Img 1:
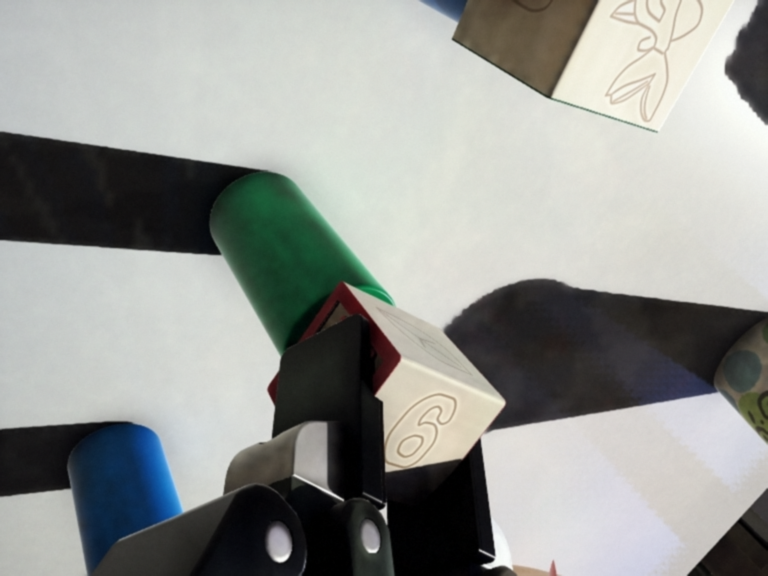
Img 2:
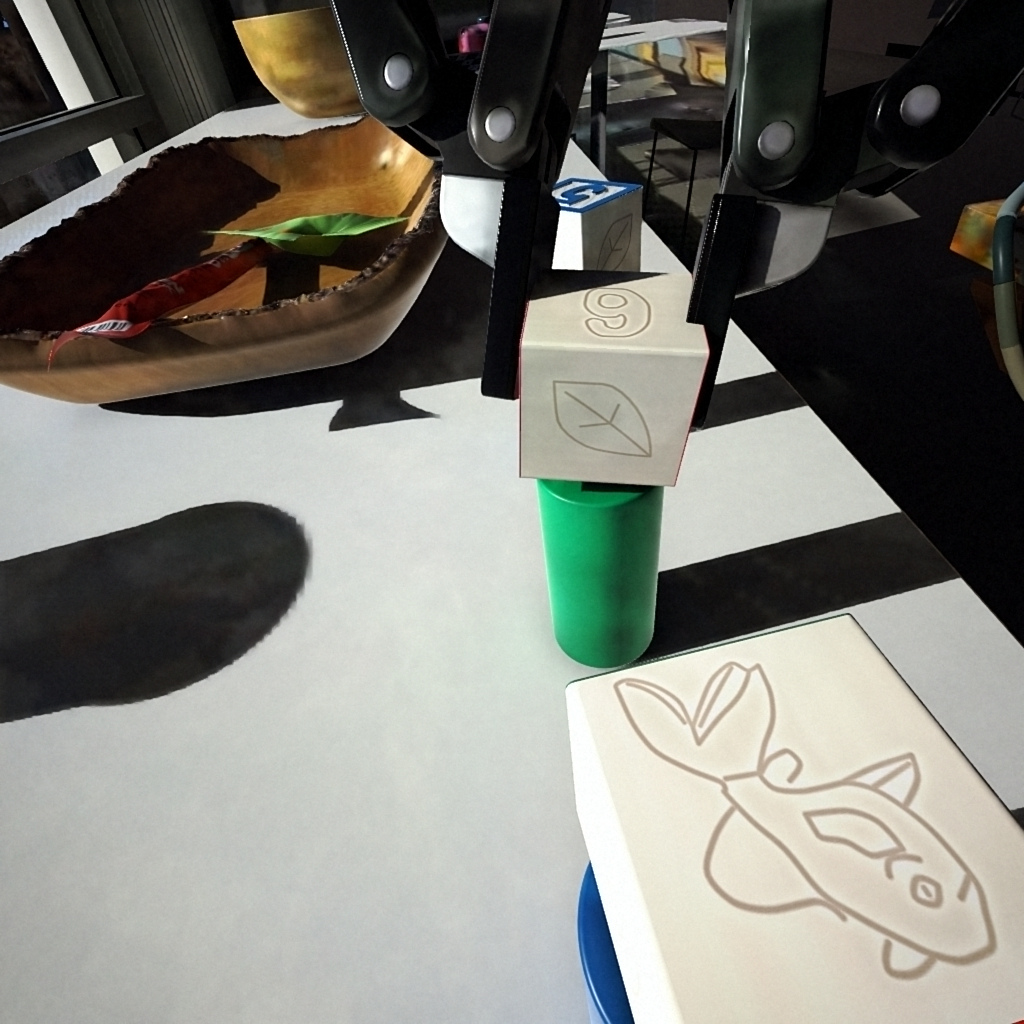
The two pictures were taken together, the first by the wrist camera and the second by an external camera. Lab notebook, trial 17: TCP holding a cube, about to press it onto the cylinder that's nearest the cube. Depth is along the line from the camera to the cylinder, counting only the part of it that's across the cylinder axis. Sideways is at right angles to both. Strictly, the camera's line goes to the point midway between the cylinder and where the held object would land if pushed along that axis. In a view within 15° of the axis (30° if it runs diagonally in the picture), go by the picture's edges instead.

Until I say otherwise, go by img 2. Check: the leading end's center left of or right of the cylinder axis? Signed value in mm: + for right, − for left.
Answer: -0.5
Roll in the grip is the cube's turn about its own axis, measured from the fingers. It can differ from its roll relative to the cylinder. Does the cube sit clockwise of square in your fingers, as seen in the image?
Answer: No
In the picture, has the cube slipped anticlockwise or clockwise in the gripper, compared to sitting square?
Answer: anticlockwise
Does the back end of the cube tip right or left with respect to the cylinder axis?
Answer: right
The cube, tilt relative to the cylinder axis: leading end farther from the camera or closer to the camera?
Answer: farther
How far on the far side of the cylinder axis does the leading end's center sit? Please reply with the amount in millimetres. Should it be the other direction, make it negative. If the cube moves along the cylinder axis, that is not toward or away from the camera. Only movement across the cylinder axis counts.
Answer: 0.2
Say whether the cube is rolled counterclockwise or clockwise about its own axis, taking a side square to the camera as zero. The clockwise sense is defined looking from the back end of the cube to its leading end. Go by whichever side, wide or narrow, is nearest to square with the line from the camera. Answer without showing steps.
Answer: counterclockwise
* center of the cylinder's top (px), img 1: (343, 337)
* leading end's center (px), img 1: (355, 355)
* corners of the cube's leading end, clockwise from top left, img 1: (339, 278), (438, 326), (368, 421), (265, 387)
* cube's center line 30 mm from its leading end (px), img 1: (412, 440)
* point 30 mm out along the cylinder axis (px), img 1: (403, 428)
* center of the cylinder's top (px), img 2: (599, 461)
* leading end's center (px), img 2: (596, 437)
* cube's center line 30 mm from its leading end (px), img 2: (613, 304)
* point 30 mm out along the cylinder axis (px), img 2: (597, 332)
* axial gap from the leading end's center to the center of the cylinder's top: 6.2 mm
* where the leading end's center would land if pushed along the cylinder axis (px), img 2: (597, 460)
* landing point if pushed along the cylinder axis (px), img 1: (344, 339)
